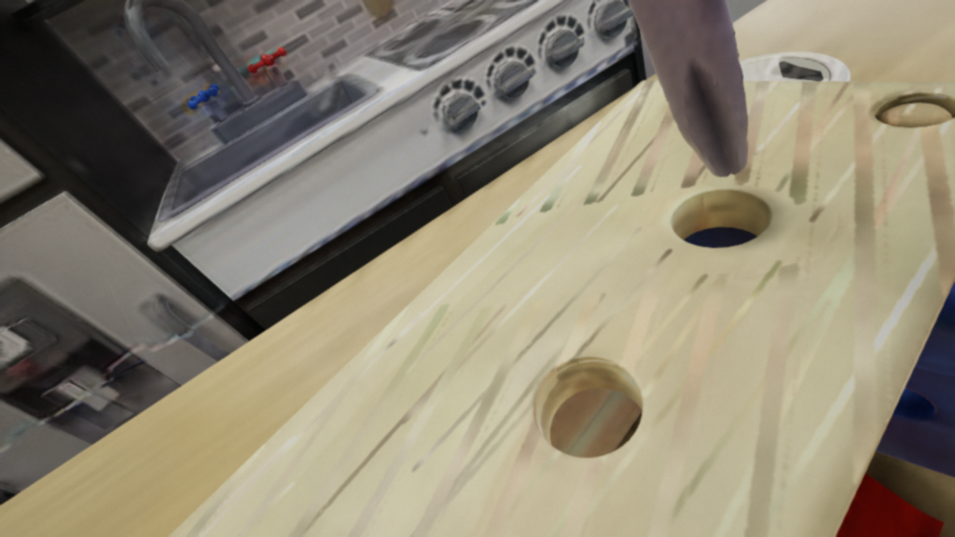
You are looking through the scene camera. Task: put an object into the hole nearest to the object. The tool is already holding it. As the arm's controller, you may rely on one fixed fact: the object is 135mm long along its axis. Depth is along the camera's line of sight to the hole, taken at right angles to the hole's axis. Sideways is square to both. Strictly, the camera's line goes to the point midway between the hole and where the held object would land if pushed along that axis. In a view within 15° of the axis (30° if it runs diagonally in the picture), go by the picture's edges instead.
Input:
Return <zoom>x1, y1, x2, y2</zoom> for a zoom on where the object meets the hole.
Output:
<zoom>590, 0, 920, 330</zoom>
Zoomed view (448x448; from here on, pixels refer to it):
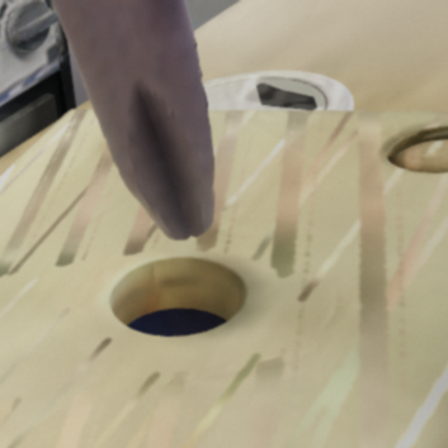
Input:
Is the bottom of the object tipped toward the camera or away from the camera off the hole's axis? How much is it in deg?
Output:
7 degrees away
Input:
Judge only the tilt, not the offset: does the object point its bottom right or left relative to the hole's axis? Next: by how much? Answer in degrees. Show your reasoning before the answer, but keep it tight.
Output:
Bottom at (190, 228)
20 mm back along its center line: (144, 81)
If it were straight, that would be at (190, 54)
The difference has a component of 47.8 px left
At about 12.22 px/mm, that's 47.8 / 12.22 = 3.9 mm
Its top leans asin(3.9 / 20) = 11° that way, so its bottom points right
So: 11 degrees right
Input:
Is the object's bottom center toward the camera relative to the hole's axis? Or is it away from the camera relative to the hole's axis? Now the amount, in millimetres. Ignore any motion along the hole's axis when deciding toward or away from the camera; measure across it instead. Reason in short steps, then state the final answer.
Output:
Bottom at (190, 228), hole at (174, 294)
Gap along the axis ≈ 8.7 mm
Pushed straight in, it lands at (190, 285)
Its miss has a component of 7.9 px away from the camera
Scale that way ≈ 5.23 px/mm
Offset = 7.9 / 5.23 = 1.5 mm
So: 1.5 mm away
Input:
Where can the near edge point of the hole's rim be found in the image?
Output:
(174, 335)
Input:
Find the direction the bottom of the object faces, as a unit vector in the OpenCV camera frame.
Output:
[0.57, 0.57, 0.60]
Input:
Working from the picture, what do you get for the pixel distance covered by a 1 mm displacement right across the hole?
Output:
9.1
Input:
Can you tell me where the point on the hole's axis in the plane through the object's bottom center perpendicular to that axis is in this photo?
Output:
(173, 237)
